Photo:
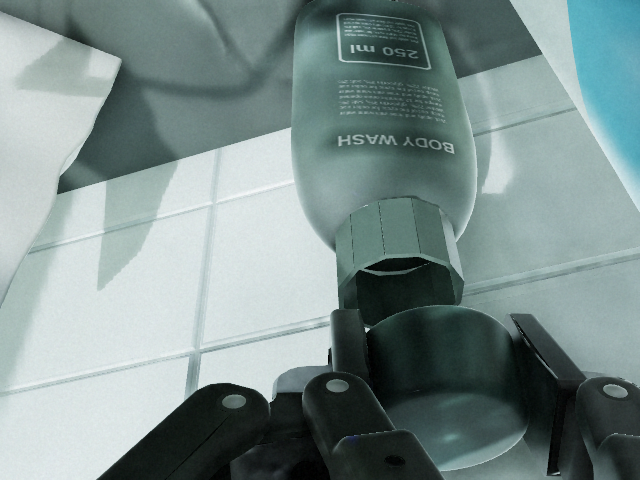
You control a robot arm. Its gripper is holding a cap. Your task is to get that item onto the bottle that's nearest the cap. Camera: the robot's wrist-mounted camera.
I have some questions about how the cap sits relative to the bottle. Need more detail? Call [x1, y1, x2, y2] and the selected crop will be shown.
[250, 140, 590, 480]
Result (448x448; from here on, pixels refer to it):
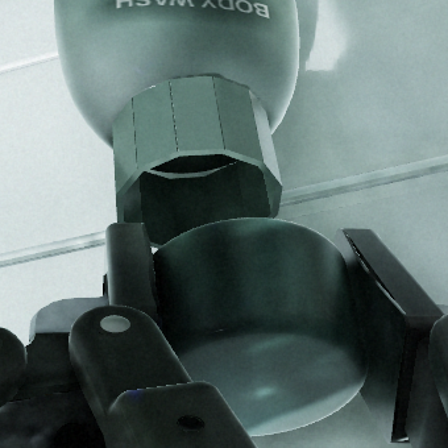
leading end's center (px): (240, 275)
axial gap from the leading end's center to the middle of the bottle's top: 16 mm
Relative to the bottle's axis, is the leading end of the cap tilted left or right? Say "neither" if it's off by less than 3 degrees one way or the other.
neither
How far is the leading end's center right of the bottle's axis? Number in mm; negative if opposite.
+6
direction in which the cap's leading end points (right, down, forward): [0.00, -0.68, 0.74]
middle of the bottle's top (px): (198, 204)
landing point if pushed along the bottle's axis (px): (229, 209)
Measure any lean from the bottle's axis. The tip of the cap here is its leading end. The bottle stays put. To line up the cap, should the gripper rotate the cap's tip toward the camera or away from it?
Rotate the tip 4° toward the camera.
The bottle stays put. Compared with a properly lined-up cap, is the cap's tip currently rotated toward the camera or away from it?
The tip is rotated 4° away from the camera.
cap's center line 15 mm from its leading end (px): (251, 344)
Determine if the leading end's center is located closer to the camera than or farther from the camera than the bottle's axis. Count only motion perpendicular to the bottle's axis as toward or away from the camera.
farther
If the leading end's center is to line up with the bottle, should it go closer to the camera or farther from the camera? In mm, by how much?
3 mm closer
